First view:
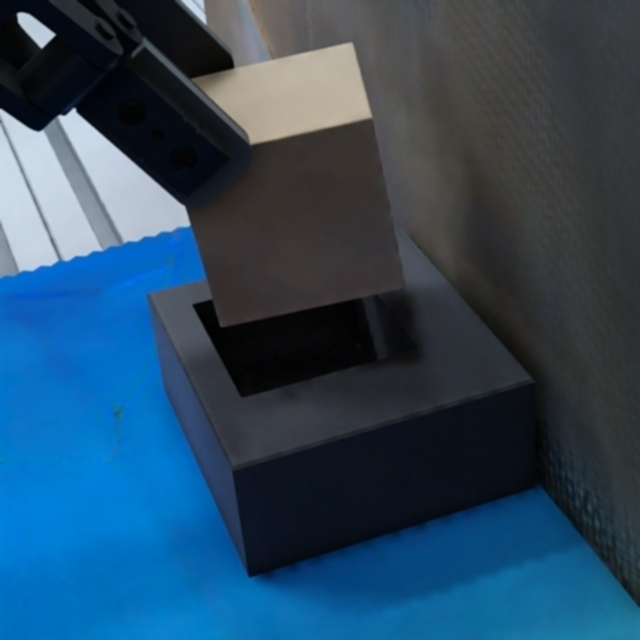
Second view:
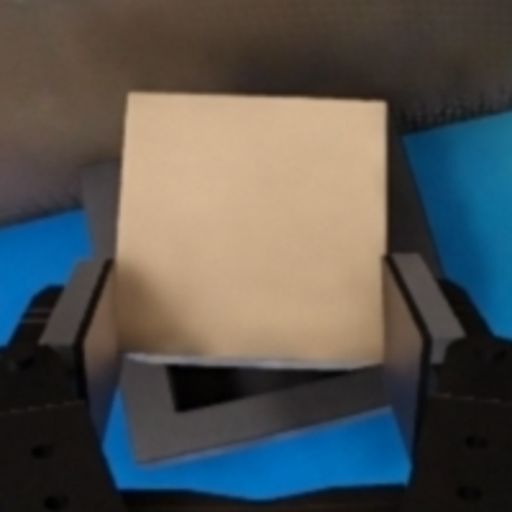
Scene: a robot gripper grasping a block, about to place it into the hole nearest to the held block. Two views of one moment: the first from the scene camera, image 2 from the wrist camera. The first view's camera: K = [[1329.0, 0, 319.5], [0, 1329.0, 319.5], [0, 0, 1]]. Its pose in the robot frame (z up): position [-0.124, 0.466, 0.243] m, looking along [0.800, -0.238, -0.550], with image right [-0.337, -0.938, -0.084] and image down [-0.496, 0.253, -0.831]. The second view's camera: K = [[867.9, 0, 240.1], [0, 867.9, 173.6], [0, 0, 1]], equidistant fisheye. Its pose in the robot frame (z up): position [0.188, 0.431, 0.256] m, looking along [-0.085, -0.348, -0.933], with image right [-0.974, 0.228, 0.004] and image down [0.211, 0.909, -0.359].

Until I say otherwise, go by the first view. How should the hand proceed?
Swing the block's tail end 7° right, pivoting on its lower end. Turn it 15° counterclockwise, as seen from its tail end. Move the block 4 mm left. Then push it straight in.
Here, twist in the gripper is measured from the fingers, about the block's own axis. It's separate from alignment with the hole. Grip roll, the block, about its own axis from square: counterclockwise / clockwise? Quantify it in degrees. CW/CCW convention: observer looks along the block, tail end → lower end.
Clockwise, 3°
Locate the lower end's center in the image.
(307, 260)
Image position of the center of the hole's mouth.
(300, 325)
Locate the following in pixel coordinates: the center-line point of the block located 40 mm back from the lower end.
(274, 128)
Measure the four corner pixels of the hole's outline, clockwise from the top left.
(191, 304), (352, 262), (418, 348), (241, 398)
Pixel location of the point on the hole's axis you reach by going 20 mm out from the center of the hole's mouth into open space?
(294, 264)
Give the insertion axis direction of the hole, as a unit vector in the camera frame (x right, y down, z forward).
[0.08, 0.83, 0.55]
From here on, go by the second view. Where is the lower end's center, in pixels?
(251, 263)
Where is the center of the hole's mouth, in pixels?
(250, 297)
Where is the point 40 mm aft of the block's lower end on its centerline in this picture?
(252, 232)
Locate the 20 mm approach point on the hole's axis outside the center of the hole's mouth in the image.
(251, 278)
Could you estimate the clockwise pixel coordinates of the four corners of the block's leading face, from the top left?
(154, 159), (355, 166), (352, 369), (142, 362)
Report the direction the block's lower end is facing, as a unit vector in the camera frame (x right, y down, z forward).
[0.01, 0.25, 0.97]
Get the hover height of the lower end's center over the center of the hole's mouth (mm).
21 mm
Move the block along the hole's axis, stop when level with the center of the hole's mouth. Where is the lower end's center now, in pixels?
(249, 284)
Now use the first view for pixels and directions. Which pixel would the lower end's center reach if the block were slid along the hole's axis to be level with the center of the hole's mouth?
(313, 323)
